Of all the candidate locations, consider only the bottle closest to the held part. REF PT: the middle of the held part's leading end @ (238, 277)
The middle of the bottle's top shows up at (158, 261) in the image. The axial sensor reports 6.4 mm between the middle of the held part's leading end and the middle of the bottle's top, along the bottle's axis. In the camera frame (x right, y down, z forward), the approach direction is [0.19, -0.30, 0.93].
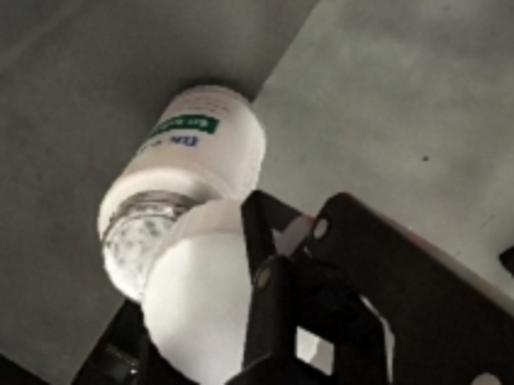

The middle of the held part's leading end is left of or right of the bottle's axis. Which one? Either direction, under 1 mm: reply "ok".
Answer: Right
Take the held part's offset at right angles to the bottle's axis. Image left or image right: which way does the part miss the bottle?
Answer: Image right
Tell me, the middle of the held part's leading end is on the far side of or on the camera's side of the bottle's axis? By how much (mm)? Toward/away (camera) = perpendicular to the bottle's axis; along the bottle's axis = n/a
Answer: Camera's side, 10.1 mm
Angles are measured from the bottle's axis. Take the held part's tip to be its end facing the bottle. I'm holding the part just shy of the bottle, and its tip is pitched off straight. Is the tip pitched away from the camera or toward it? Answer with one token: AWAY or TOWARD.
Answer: AWAY
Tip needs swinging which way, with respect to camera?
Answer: Toward the camera.
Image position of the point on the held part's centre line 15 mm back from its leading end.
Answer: (231, 306)
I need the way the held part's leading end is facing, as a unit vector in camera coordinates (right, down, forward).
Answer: [0.19, -0.18, 0.97]
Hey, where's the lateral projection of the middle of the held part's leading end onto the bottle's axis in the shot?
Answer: (153, 273)
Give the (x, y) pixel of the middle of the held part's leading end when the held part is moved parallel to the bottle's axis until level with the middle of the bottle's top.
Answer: (241, 264)
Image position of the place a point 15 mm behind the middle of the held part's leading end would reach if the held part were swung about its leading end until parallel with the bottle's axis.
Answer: (230, 311)
